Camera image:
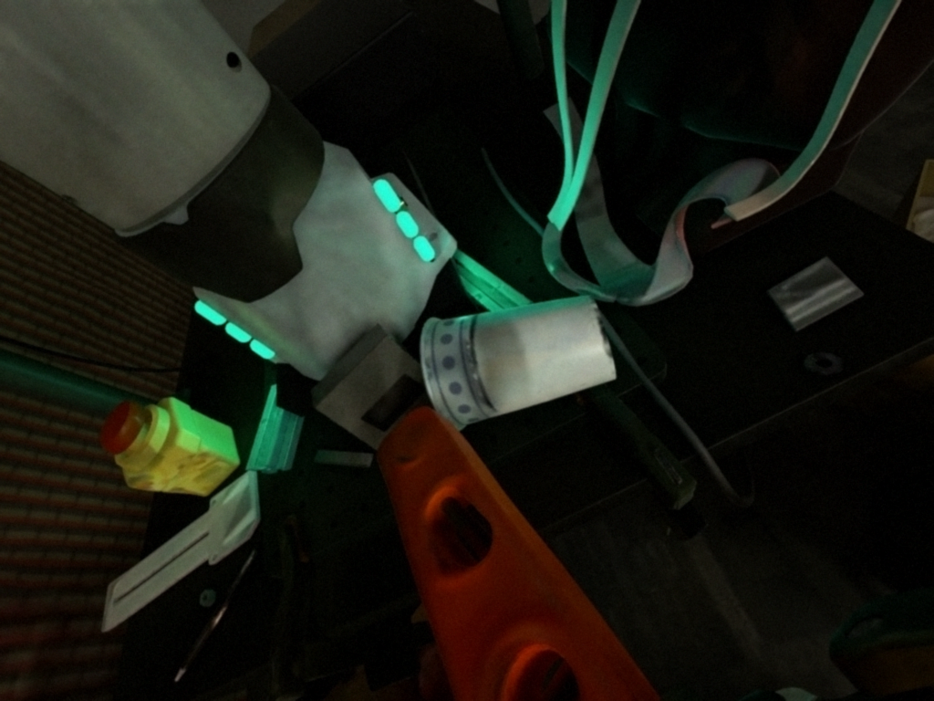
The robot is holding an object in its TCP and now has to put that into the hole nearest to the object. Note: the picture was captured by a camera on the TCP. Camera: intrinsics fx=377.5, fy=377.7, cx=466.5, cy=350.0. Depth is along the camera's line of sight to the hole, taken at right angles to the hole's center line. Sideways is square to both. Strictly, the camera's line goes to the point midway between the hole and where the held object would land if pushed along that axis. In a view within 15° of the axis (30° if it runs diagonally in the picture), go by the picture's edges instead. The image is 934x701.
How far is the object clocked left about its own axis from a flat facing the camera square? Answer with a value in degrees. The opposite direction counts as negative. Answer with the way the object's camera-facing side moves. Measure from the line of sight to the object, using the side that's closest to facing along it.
18.6
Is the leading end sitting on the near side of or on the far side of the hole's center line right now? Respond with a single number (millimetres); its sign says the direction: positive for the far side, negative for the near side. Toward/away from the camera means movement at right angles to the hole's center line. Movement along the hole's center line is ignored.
-1
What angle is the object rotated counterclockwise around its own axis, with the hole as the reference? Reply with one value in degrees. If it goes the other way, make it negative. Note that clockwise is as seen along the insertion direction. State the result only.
-1.5
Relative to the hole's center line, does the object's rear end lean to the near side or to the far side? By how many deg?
far side, 1.3 degrees
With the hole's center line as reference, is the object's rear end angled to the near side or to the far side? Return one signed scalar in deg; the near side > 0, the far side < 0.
-1.3
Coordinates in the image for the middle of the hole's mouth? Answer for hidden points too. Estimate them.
(394, 403)
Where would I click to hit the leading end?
(410, 430)
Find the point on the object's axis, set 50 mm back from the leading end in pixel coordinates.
(442, 491)
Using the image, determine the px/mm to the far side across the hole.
1.4
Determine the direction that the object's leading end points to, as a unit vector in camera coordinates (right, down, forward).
[-0.40, -0.34, 0.85]
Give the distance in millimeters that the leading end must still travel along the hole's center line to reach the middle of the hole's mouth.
35 mm
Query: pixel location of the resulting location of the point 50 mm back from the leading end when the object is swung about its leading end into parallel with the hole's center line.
(442, 488)
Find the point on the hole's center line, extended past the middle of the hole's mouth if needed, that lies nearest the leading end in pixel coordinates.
(409, 431)
